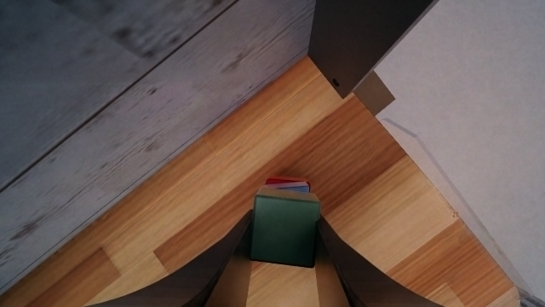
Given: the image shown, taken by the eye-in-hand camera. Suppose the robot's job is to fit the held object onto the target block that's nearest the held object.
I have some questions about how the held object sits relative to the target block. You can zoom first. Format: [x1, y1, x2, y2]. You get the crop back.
[230, 140, 350, 260]
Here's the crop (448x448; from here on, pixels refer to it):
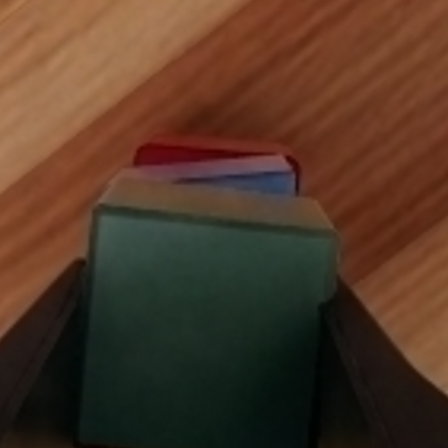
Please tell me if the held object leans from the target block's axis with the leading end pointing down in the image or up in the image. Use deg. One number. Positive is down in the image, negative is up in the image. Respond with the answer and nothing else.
-1
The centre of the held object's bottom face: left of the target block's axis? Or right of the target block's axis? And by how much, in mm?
0.2 mm right
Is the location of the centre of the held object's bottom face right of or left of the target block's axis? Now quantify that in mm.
0.2 mm right
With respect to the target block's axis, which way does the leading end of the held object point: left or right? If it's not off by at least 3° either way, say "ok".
ok
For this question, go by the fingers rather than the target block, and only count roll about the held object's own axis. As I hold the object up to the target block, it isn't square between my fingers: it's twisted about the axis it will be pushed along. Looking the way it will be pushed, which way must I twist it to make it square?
Counterclockwise
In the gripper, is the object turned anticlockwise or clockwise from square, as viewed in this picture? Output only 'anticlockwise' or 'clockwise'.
clockwise
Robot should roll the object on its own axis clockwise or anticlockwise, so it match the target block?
anticlockwise
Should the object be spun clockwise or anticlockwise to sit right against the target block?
anticlockwise
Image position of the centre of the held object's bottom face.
(205,287)
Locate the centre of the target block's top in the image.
(205,275)
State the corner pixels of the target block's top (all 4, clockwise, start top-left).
(100,185), (295,170), (312,367), (116,380)
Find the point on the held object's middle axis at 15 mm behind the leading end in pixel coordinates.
(204,313)
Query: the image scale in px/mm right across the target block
6.7
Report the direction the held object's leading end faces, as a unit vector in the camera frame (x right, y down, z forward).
[0.05, 0.00, 1.00]
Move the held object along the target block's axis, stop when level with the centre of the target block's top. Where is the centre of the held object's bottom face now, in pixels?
(206,276)
